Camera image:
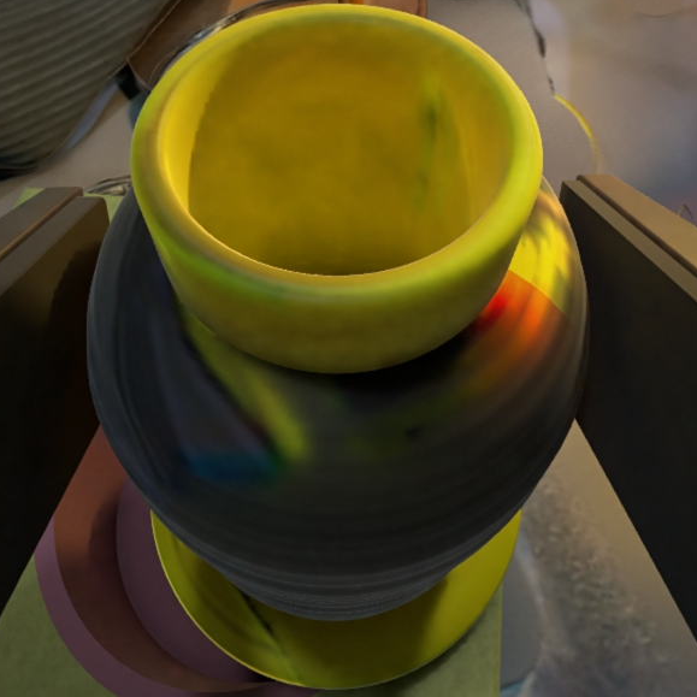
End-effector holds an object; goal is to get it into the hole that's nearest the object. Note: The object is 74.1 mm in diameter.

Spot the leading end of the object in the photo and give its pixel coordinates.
[337, 461]

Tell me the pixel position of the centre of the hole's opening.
[236, 465]

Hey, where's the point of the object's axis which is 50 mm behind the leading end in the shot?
[329, 368]

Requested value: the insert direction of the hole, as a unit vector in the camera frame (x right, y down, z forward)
[0.07, 0.56, 0.83]

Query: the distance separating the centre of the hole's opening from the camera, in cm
13.9 cm

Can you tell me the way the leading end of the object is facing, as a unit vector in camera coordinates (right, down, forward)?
[0.00, 0.56, 0.83]

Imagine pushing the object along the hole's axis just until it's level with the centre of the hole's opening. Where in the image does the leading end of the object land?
[339, 465]

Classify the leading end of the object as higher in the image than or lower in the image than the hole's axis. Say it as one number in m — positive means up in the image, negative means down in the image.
-0.0004

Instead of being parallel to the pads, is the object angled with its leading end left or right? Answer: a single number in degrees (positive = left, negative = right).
0

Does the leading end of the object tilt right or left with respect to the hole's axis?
Left

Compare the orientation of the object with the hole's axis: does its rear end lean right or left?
Right
